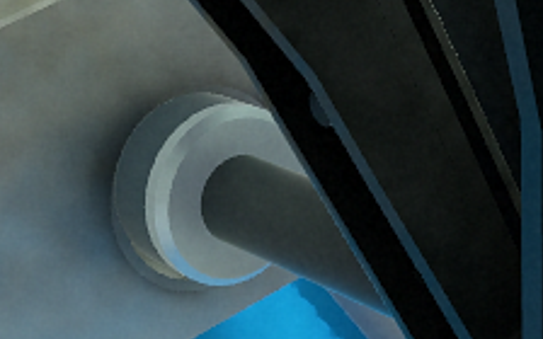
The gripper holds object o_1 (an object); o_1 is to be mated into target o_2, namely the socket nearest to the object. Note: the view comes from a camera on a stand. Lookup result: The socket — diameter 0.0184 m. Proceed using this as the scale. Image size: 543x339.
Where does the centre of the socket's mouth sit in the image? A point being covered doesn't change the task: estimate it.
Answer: [202, 189]

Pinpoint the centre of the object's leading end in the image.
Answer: [186, 177]

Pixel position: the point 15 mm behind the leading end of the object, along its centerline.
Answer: [276, 214]

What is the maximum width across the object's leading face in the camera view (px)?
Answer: 177 px

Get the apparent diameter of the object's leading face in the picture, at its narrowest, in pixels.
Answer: 143 px

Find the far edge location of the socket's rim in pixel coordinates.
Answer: [271, 217]

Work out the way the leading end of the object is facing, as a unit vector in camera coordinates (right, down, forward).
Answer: [-0.48, -0.22, 0.85]

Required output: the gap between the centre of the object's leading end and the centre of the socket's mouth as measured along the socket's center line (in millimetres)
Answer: 1.4 mm

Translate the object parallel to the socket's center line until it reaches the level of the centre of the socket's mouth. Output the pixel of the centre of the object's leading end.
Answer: [178, 174]

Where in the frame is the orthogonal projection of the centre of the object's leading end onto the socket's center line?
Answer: [210, 192]

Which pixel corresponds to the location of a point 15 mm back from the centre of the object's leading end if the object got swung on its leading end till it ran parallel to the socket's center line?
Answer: [275, 213]

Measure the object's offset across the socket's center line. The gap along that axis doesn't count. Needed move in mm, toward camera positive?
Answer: -3.4 mm

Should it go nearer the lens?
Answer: No

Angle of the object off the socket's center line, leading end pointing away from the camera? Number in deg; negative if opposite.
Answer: -1
